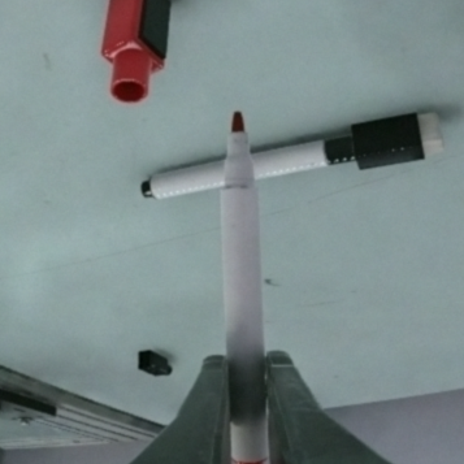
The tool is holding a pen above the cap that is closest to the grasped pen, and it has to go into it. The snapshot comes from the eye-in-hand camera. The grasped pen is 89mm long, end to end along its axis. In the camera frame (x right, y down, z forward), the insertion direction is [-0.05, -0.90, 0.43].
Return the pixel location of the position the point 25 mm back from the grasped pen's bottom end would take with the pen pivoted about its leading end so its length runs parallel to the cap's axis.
[240, 202]

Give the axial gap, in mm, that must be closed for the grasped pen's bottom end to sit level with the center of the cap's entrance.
3.6 mm

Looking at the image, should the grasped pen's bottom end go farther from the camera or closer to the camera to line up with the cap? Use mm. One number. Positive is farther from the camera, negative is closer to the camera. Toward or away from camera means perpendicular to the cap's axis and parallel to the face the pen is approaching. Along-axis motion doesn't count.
-1.8

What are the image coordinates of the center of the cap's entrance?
[129, 91]

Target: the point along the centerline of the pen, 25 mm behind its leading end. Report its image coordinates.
[240, 217]

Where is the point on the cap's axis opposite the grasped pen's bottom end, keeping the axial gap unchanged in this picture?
[127, 103]

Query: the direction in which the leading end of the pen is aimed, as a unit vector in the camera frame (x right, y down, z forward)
[-0.03, -1.00, -0.08]

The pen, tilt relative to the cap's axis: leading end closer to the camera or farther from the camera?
closer

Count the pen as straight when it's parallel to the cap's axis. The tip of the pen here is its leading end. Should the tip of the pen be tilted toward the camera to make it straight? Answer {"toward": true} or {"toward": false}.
{"toward": false}

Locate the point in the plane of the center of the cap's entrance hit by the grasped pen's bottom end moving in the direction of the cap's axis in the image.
[237, 99]

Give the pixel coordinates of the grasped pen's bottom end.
[237, 111]

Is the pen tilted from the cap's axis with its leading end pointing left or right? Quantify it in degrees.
3 degrees left

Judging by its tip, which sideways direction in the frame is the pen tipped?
Left
